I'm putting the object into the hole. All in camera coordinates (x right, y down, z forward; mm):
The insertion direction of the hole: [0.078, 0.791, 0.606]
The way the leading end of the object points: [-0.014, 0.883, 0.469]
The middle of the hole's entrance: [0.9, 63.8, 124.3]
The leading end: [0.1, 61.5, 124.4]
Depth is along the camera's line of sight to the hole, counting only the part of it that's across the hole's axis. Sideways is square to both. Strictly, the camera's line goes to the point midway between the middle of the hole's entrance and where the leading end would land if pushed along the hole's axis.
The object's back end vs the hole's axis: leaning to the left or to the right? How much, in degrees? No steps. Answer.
right, 7 degrees

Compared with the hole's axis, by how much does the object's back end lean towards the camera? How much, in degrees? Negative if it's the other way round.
-9

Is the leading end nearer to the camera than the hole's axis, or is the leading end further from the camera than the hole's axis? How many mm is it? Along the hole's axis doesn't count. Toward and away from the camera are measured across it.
further, 1.6 mm

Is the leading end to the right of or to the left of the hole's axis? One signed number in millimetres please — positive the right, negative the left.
-0.4
